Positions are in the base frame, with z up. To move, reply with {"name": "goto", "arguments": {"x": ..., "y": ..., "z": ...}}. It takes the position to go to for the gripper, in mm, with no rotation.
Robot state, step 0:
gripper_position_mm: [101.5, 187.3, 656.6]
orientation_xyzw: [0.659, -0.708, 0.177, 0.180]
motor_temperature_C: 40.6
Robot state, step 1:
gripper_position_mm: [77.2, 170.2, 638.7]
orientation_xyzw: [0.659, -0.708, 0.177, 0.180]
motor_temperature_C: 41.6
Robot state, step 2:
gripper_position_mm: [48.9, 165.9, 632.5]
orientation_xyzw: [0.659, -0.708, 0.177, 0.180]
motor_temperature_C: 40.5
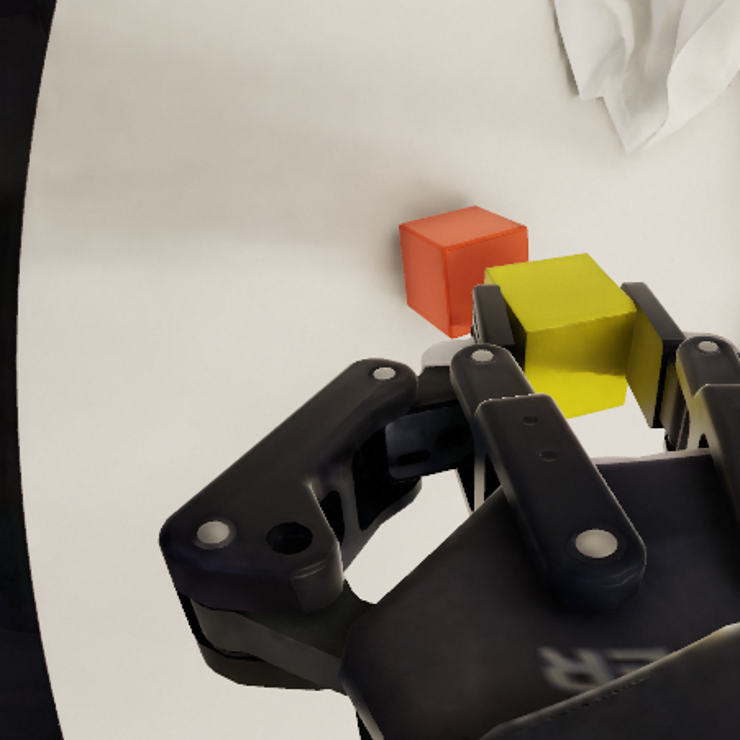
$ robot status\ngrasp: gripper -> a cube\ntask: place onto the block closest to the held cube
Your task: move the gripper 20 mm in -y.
{"name": "goto", "arguments": {"x": 48.9, "y": 145.9, "z": 632.5}}

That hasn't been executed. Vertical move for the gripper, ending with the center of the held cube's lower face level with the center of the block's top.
{"name": "goto", "arguments": {"x": 48.9, "y": 165.9, "z": 611.2}}

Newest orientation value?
[0.659, -0.708, 0.177, 0.180]
